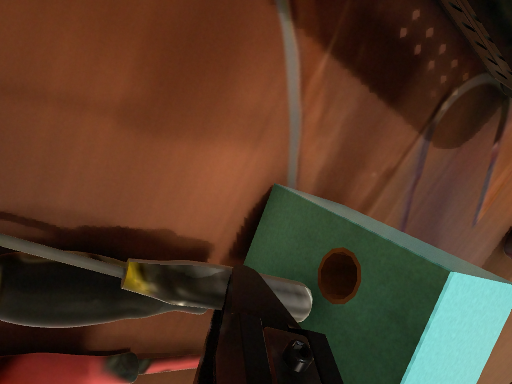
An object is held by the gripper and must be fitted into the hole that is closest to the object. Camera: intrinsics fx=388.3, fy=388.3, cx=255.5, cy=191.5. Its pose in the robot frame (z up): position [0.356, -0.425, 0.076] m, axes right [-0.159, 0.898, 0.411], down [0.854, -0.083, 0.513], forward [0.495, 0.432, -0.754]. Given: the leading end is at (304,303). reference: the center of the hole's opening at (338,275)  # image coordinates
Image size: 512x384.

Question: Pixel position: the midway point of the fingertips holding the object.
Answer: (235,278)
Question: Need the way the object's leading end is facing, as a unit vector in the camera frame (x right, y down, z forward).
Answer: [0.88, 0.28, 0.38]
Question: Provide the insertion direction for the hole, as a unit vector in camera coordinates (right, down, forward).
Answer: [0.78, 0.23, 0.58]
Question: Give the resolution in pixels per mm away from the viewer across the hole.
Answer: 2.4
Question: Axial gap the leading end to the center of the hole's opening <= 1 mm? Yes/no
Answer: no
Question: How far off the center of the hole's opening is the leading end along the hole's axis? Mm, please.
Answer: 8 mm
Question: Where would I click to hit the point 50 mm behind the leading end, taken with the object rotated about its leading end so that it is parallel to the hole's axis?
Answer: (156,291)
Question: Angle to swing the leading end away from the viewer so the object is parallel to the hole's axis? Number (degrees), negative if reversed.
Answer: 12.0
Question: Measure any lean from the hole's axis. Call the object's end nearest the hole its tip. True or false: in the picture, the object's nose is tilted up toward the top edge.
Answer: False
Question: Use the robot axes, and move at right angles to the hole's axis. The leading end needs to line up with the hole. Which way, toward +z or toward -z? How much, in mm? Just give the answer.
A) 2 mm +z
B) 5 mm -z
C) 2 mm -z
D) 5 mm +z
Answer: C
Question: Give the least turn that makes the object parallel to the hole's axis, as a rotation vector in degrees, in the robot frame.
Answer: [-12, 4, -4]
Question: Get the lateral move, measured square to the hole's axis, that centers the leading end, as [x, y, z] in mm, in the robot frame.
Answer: [-10.4, 4.0, -1.9]
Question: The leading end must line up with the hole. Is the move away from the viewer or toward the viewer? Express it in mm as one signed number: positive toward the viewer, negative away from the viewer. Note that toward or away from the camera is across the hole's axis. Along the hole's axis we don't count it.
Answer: 5
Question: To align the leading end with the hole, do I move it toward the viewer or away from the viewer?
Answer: toward
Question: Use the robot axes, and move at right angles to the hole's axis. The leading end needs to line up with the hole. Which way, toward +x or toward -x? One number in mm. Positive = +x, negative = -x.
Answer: -10
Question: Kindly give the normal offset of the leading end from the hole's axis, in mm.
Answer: 11 mm
